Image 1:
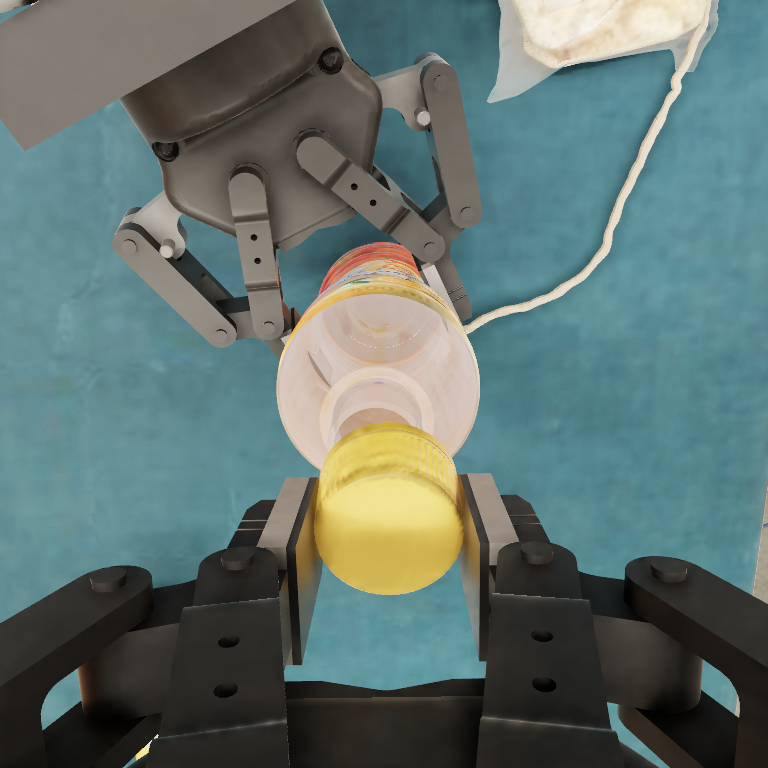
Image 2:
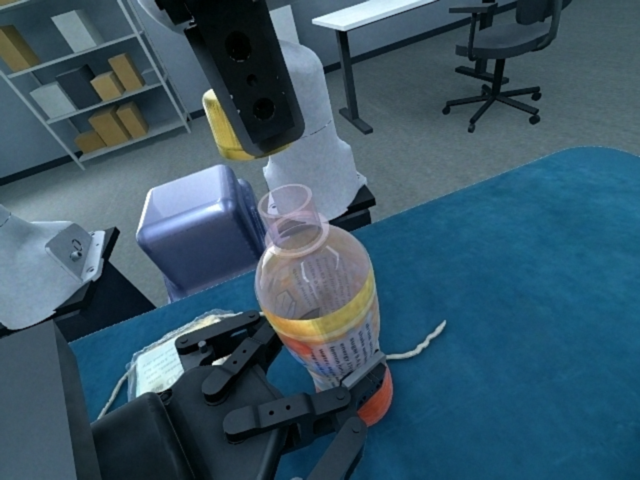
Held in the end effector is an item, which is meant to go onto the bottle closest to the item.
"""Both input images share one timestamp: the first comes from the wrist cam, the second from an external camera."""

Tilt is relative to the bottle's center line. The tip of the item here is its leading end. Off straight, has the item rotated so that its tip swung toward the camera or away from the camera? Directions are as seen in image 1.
Toward the camera
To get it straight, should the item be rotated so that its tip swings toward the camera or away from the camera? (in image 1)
Away from the camera
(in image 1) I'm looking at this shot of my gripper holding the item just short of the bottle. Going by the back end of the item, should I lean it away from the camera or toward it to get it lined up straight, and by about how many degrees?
Toward the camera, 6°
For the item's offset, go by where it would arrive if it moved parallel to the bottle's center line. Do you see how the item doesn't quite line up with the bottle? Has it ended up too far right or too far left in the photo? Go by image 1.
It's ended up too far right.
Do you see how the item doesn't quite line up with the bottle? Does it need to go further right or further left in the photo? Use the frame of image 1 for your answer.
It needs to go further left.
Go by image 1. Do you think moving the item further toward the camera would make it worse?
Yes
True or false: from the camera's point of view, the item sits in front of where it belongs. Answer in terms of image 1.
True
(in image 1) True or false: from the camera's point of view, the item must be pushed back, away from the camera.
True
